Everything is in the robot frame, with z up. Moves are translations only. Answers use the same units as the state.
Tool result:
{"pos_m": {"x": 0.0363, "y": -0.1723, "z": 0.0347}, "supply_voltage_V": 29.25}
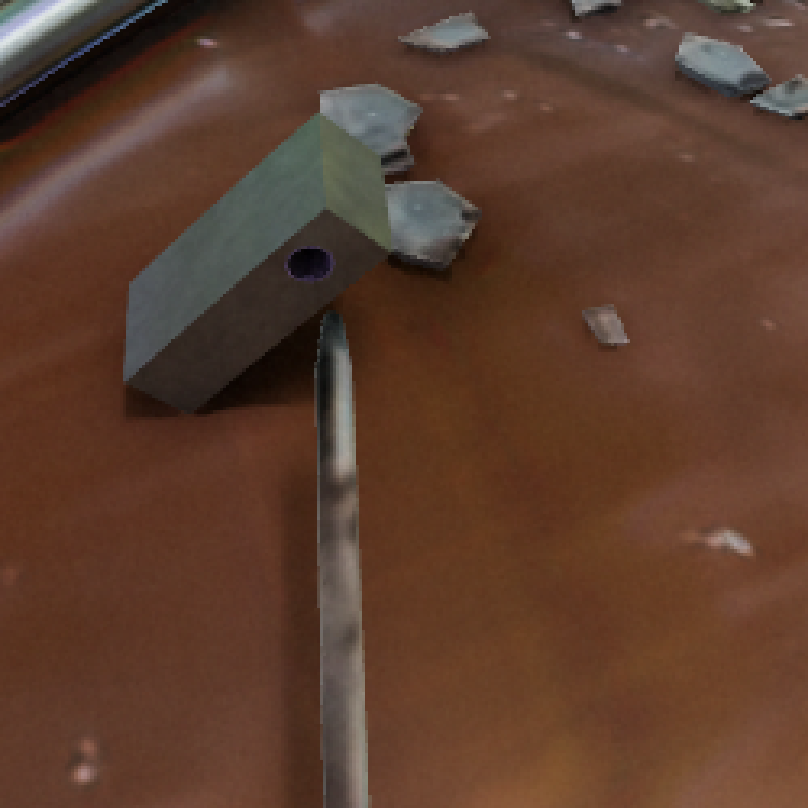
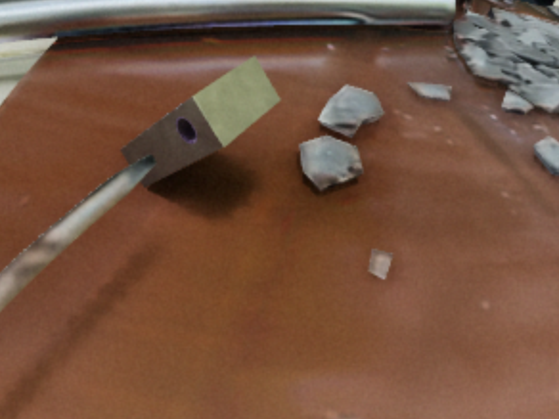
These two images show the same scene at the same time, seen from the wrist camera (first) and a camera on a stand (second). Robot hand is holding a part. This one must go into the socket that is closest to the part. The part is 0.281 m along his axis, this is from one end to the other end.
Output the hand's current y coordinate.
-0.1723 m

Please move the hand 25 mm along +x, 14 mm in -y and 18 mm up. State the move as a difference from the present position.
{"x": 0.0250, "y": -0.0140, "z": 0.0180}

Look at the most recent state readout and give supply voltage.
29.25 V
